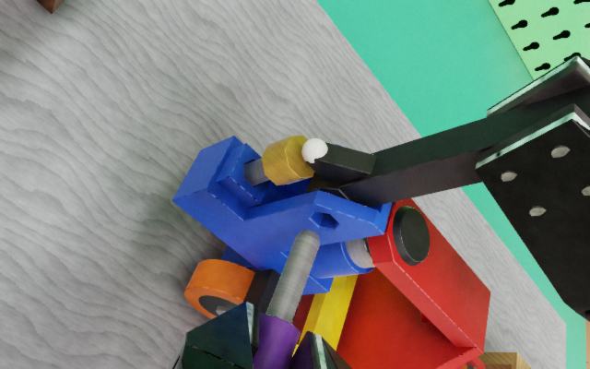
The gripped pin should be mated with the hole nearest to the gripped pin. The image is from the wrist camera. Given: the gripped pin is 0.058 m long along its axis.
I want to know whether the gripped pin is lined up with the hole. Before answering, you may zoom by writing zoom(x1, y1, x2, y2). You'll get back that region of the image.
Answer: zoom(240, 170, 400, 330)
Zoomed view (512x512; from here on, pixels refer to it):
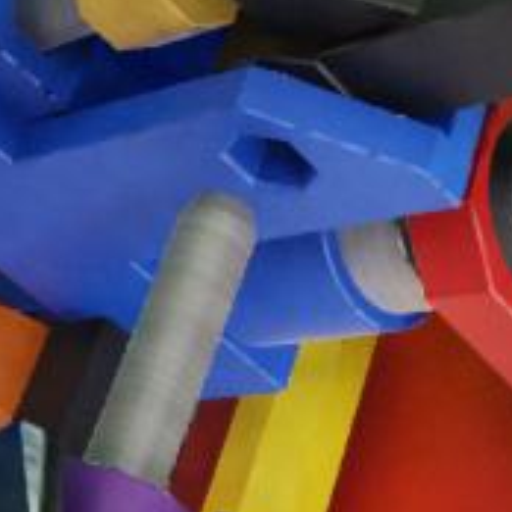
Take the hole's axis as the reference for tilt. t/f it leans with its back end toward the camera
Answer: false
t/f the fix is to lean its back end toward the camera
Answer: true
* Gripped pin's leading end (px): (225, 205)
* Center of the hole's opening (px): (269, 163)
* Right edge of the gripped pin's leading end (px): (259, 218)
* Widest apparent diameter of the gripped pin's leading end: 72 px
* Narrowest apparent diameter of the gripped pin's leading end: 28 px
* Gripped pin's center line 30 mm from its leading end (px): (118, 487)
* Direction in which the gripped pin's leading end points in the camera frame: [0.34, -0.82, 0.46]
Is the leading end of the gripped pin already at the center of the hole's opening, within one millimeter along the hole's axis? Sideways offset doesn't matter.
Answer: No
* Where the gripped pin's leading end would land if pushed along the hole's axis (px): (246, 152)
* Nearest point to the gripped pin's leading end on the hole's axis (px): (249, 216)
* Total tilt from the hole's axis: 6.2°
